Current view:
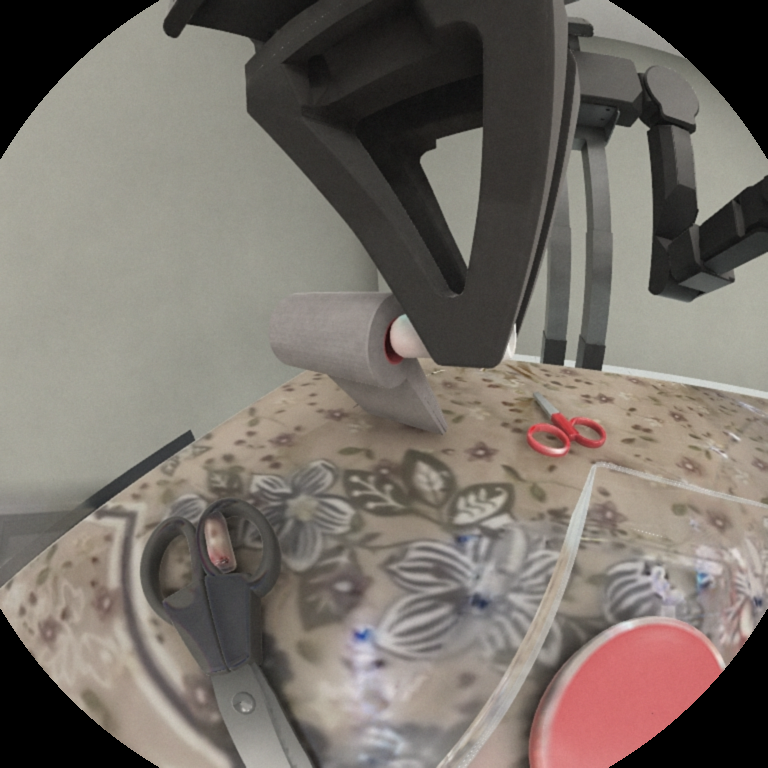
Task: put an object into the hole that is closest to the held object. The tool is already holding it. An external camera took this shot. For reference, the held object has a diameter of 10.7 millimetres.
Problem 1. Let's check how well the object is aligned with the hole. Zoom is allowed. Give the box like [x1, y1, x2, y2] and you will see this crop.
[310, 240, 550, 480]
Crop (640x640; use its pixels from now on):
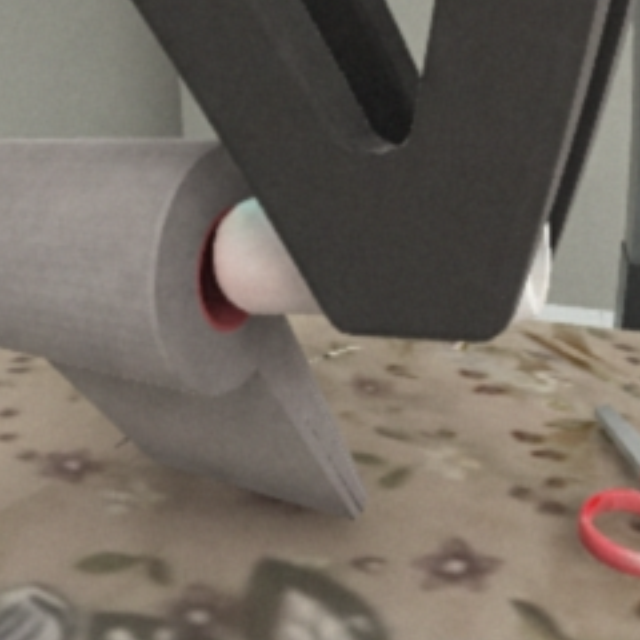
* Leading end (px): (241, 256)
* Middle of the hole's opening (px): (233, 269)
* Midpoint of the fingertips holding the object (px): (444, 313)
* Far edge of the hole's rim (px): (262, 272)
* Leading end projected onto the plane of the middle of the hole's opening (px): (220, 254)
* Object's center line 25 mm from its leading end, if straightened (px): (500, 291)
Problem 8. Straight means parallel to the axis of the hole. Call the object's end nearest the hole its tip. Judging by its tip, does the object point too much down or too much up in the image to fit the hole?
down
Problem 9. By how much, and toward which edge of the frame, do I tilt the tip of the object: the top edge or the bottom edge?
6.6° toward the top edge
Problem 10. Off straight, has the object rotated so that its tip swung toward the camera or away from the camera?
Away from the camera
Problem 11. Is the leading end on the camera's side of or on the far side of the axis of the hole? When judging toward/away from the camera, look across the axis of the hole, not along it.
Camera's side
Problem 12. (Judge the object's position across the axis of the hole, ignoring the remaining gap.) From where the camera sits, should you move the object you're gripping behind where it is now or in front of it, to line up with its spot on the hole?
Behind
